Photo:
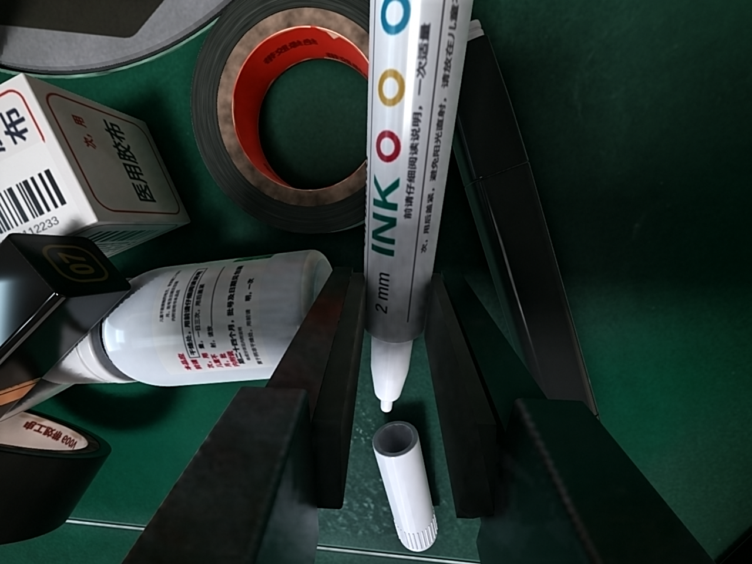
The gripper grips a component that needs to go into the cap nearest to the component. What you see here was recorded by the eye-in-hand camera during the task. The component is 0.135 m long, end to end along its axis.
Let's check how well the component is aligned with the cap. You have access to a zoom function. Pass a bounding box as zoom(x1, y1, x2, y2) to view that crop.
zoom(280, 280, 510, 510)
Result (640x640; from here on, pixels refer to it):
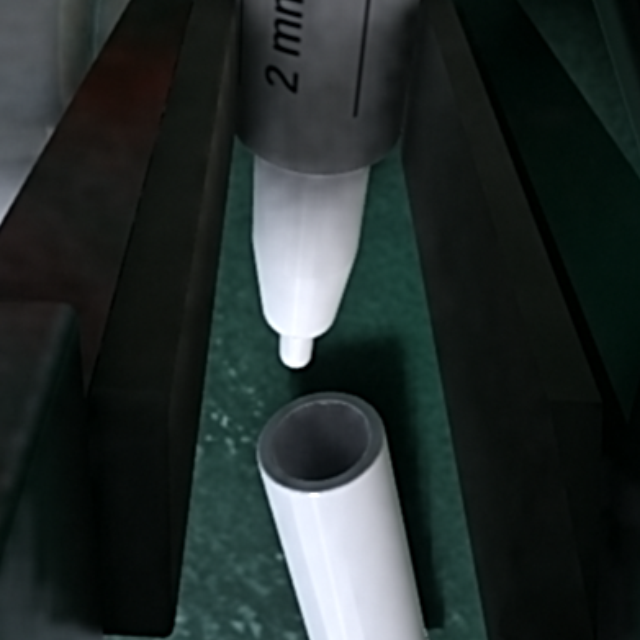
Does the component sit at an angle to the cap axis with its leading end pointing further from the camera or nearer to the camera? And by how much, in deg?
15° further
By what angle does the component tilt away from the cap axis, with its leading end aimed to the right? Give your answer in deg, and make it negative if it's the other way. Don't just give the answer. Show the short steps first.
Leading end at (294, 361)
30 mm back along its center line: (313, 140)
If it were straight, that would be at (231, 106)
The difference has a component of 69.2 px to the right
At about 10.93 px/mm, that's 69.2 / 10.93 = 6.3 mm
Its tail end leans asin(6.3 / 30) = 12° that way, so its leading end points to the left
Answer: -12
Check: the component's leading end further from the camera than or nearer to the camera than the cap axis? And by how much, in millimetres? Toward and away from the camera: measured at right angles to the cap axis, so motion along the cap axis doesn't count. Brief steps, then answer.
Leading end at (294, 361), cap at (319, 438)
Gap along the axis ≈ 13.6 mm
Pushed straight in, it lands at (319, 461)
Its miss has a component of 21.5 px nearer to the camera
Scale that way ≈ 6.96 px/mm
Offset = 21.5 / 6.96 = 3.1 mm
Answer: 3.1 mm nearer
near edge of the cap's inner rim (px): (329, 477)
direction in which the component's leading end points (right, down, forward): [-0.04, 0.85, 0.52]
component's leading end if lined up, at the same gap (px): (295, 340)
